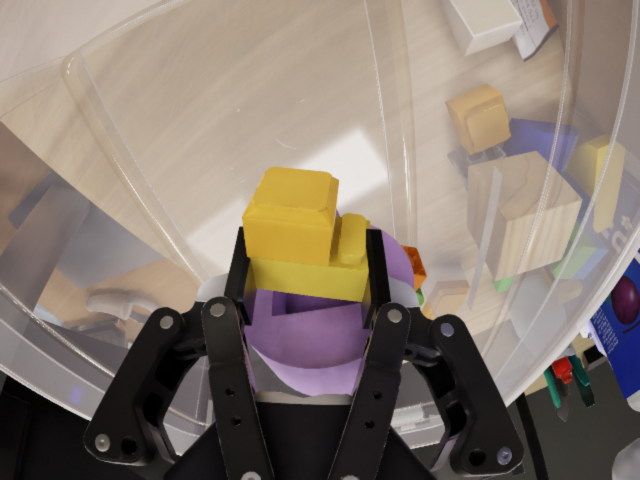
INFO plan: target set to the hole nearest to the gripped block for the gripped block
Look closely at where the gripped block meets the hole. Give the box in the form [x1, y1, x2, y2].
[190, 140, 410, 360]
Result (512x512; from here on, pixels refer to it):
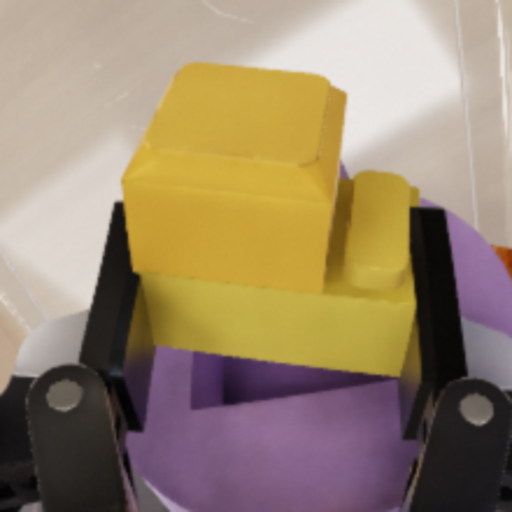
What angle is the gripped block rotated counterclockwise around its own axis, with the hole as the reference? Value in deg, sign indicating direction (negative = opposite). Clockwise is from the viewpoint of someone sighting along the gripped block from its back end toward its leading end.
-10
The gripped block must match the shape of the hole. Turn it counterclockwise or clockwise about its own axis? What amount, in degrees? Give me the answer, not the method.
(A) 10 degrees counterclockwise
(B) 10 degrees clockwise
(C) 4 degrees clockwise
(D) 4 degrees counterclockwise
A
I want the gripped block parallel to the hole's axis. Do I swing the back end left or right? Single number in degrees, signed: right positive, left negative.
-15
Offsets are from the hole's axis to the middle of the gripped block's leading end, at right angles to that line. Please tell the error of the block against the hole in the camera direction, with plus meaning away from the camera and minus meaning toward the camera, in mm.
-6.5 mm
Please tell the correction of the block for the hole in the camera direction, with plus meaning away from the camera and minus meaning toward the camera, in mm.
+6.5 mm
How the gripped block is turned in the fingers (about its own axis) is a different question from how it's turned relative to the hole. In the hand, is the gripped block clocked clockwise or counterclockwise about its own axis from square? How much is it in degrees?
6 degrees clockwise
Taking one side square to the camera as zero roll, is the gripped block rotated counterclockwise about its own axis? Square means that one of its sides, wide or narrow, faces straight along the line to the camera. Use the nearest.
No
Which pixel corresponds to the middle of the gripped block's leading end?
(282, 299)
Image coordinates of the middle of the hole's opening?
(302, 328)
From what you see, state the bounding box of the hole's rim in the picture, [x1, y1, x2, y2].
[190, 251, 429, 410]
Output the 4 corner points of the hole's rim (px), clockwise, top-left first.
(195, 288), (405, 251), (429, 373), (190, 410)
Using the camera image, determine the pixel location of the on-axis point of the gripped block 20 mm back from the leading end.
(287, 221)
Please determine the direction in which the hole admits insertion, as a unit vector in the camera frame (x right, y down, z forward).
[0.19, 0.69, 0.70]
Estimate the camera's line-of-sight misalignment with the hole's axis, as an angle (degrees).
39
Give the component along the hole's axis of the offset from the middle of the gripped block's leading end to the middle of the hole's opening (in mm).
18.5
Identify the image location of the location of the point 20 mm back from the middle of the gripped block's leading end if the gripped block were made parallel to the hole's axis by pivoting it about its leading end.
(258, 228)
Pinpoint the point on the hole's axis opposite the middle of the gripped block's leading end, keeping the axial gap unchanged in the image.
(285, 273)
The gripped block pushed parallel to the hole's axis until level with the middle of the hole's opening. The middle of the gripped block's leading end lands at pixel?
(301, 353)
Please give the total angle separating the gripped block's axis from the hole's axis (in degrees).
15
